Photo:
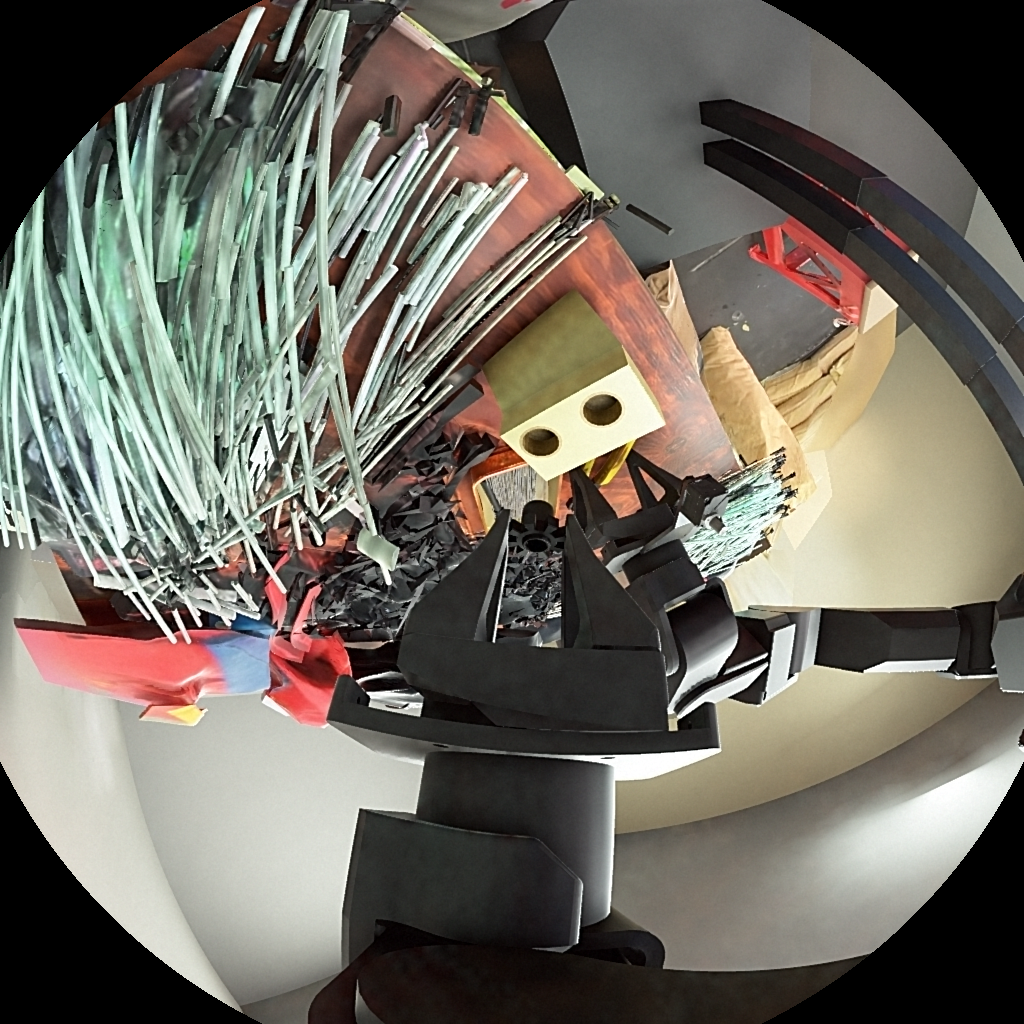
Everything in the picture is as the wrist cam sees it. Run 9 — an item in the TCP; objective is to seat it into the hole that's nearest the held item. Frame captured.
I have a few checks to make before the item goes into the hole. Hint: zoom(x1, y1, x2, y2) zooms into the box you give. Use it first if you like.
zoom(430, 400, 630, 600)
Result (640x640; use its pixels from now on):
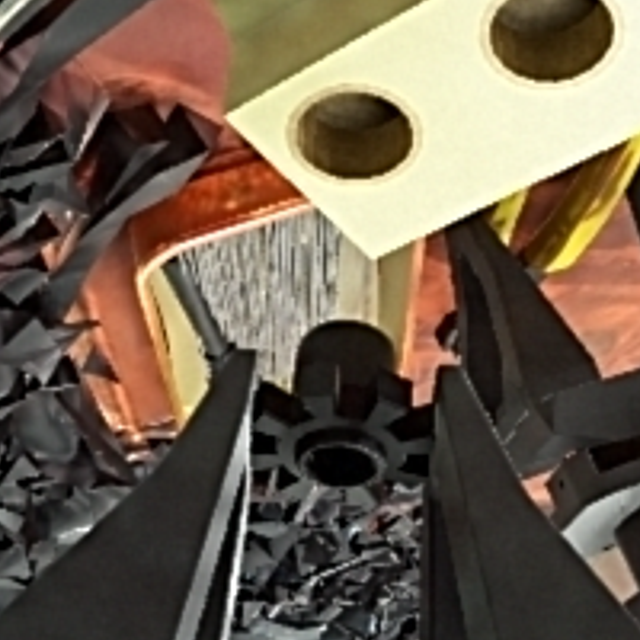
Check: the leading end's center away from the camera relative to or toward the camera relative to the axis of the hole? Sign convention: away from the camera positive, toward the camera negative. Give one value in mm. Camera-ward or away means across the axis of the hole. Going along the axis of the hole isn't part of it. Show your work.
Leading end at (347, 347), hole at (354, 137)
Gap along the axis ≈ 34.3 mm
Pushed straight in, it lands at (351, 177)
Its miss has a component of 40.7 px away from the camera
Scale that way ≈ 4.78 px/mm
Offset = 40.7 / 4.78 = 8.5 mm
Answer: 8.5
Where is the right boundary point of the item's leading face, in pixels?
(397, 349)
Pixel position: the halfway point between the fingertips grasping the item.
(344, 388)
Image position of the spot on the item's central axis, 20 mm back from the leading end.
(339, 467)
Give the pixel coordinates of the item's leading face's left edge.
(297, 344)
